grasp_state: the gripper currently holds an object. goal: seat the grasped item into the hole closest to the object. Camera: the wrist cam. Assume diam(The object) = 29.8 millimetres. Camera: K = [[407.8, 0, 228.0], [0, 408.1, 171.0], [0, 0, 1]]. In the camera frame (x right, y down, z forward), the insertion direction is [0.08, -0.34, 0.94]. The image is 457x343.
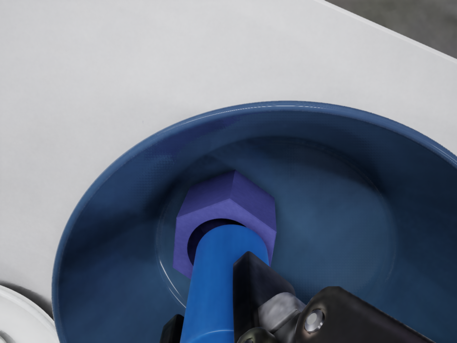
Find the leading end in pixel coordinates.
[231, 255]
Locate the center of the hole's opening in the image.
[222, 250]
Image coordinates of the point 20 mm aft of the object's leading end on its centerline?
[230, 285]
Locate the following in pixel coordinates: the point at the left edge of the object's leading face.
[196, 251]
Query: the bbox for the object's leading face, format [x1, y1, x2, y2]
[195, 223, 267, 285]
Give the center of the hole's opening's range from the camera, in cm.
17.5 cm
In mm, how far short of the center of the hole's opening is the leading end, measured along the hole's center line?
2.7 mm
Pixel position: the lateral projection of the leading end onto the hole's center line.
[222, 254]
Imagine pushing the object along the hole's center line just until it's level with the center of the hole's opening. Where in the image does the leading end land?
[232, 252]
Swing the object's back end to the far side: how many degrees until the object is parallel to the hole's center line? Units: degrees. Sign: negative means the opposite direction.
-0.2
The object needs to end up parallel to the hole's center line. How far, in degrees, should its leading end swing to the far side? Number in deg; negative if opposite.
0.2
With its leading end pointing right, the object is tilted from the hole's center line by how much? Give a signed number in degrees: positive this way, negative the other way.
-3.4
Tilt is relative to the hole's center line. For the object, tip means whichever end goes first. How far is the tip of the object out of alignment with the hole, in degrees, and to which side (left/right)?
3.4 degrees, left
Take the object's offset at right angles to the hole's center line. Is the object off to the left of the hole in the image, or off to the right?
It's off to the right.
